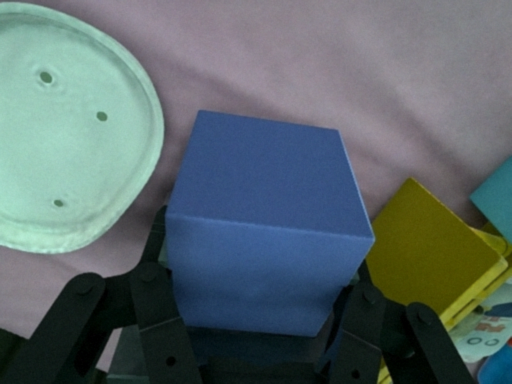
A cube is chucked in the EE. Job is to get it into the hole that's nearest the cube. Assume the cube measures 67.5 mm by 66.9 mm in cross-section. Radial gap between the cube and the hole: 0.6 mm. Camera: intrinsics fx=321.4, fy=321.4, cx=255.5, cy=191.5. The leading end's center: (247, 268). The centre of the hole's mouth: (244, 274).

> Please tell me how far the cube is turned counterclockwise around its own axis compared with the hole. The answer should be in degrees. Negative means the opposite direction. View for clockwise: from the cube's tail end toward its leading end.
-1.6

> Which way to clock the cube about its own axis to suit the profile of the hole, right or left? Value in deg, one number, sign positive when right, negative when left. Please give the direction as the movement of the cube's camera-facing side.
1.6

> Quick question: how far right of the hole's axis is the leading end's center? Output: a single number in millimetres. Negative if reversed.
1

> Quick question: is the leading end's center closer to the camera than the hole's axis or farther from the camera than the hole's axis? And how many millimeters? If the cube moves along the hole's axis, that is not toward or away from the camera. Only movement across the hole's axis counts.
0 mm

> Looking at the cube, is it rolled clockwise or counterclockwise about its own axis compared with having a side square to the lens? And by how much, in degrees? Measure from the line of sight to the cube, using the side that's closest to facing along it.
8.7° counterclockwise

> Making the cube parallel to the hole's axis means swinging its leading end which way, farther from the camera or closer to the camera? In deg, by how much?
5.5° closer

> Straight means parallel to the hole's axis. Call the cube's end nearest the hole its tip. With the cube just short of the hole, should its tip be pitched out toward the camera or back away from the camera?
Out toward the camera
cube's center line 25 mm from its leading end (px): (254, 238)
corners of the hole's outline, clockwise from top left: (190, 225), (297, 235), (316, 338), (168, 329)
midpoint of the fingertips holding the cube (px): (258, 219)
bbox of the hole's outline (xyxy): [168, 225, 316, 338]
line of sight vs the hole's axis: 39.7°
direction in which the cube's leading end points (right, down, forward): [-0.15, 0.74, 0.66]
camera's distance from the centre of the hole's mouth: 18.0 cm
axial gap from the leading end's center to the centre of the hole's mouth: 5 mm
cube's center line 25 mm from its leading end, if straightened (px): (254, 235)
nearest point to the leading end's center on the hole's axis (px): (245, 268)
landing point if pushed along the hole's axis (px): (245, 275)
